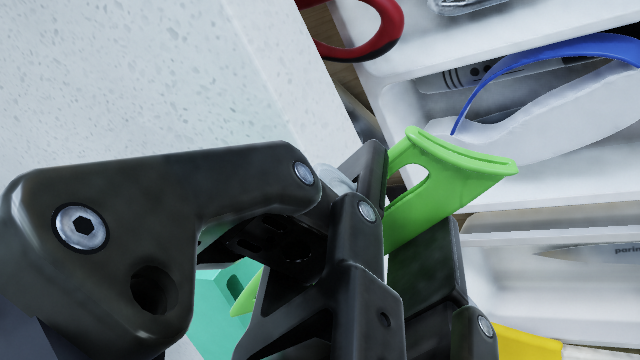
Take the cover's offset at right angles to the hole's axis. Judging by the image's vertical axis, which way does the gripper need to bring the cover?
Up
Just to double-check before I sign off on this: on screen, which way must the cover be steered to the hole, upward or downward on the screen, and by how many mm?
Upward, 7.2 mm
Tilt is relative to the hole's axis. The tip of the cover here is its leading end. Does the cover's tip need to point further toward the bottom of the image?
No
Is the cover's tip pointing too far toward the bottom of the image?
Yes
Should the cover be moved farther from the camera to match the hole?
Yes
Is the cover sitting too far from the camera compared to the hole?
No
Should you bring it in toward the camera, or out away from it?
Out away from it
